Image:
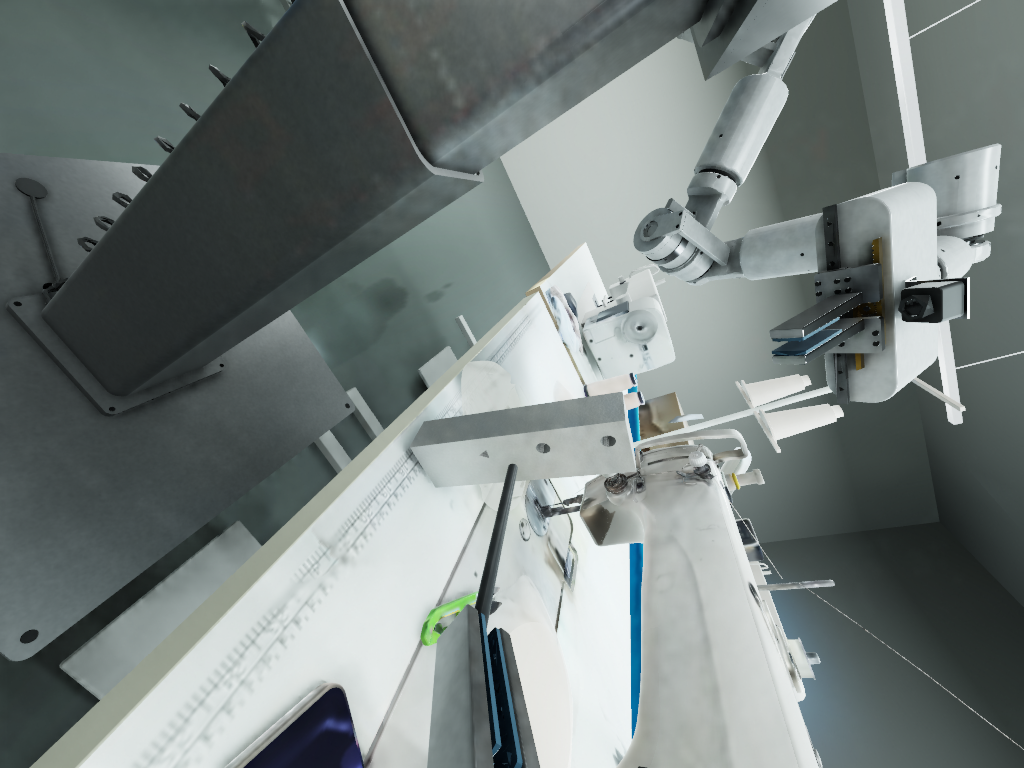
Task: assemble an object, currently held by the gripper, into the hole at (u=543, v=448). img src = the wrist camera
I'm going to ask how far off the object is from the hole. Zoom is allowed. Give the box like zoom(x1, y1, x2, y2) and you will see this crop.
zoom(480, 420, 580, 520)
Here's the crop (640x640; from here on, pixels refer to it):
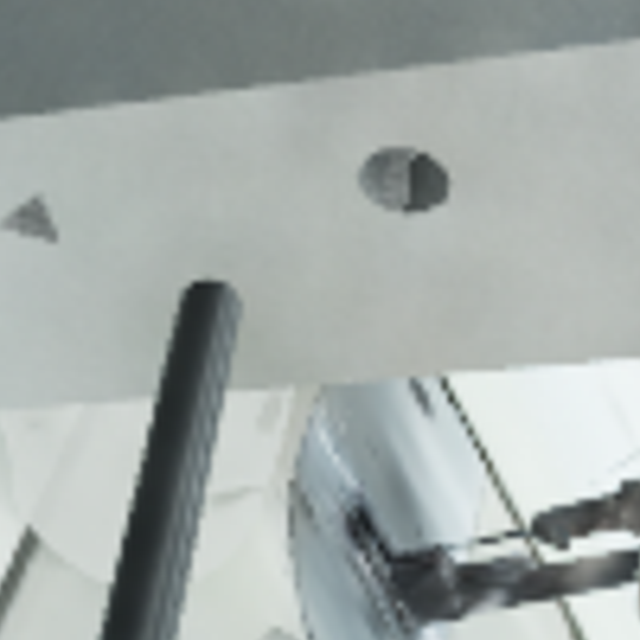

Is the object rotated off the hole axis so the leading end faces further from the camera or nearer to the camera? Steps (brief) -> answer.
Leading end at (210, 305)
30 mm back along its center line: (172, 482)
If it were straight, that would be at (157, 530)
The difference has a component of 43.3 px nearer to the camera
At about 6.2 px/mm, that's 43.3 / 6.2 = 7.0 mm
Its rear end leans asin(7.0 / 30) = 13° that way, so its leading end points further from the camera
=> Further

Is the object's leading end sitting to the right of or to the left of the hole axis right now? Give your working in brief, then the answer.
Leading end at (210, 305), hole at (404, 181)
Gap along the axis ≈ 22.3 mm
Pushed straight in, it lands at (244, 163)
Its miss has a component of 160.3 px to the left
Scale that way ≈ 8.54 px/mm
Offset = 160.3 / 8.54 = 18.8 mm
=> Left

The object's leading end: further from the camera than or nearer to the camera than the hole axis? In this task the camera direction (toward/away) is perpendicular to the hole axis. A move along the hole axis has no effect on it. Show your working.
Leading end at (210, 305), hole at (404, 181)
Gap along the axis ≈ 22.3 mm
Pushed straight in, it lands at (244, 163)
Its miss has a component of 15.4 px further from the camera
Scale that way ≈ 6.03 px/mm
Offset = 15.4 / 6.03 = 2.6 mm
=> Further

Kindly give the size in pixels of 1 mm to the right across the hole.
8.6

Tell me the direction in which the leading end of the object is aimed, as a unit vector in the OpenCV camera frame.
[0.13, -0.38, 0.92]

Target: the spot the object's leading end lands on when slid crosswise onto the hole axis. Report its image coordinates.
(381, 326)

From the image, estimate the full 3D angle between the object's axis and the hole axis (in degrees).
14°
